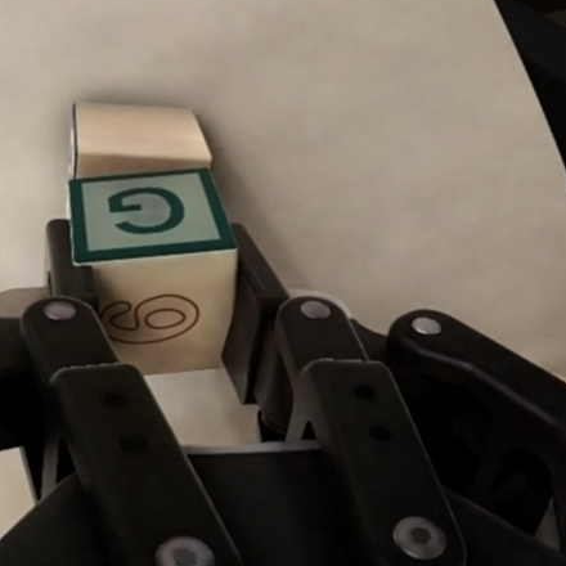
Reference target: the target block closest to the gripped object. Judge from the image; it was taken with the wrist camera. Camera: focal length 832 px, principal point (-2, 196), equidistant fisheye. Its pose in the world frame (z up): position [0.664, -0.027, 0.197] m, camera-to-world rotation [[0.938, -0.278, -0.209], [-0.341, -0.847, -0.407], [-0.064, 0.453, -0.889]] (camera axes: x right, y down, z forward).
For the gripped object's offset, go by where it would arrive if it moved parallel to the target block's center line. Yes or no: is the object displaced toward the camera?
No

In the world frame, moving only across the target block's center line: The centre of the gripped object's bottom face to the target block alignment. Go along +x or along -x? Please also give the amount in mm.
0.2 mm +x

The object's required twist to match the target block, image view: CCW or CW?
CW

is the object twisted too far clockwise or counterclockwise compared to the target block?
counterclockwise

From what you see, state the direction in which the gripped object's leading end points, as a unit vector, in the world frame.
[0.00, 0.08, -1.00]

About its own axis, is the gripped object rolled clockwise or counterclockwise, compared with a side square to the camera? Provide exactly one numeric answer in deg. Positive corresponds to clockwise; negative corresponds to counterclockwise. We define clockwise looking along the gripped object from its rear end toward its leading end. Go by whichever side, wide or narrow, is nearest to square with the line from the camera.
7

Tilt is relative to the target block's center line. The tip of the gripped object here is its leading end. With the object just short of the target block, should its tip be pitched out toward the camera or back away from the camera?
Back away from the camera

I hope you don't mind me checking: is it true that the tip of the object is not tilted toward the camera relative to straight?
No

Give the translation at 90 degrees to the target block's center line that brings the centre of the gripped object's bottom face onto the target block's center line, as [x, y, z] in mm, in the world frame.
[0.2, 2.0, 0.0]

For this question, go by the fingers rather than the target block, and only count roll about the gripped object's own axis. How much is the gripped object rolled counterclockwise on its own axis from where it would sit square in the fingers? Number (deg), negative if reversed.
9

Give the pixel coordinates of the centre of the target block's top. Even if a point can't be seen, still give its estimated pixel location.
(138, 216)

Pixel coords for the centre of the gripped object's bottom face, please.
(141, 231)

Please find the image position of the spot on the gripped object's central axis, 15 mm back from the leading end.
(149, 272)

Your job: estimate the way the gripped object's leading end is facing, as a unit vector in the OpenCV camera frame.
[0.03, -0.52, 0.86]

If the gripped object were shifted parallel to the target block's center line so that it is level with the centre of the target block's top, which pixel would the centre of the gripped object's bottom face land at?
(140, 224)
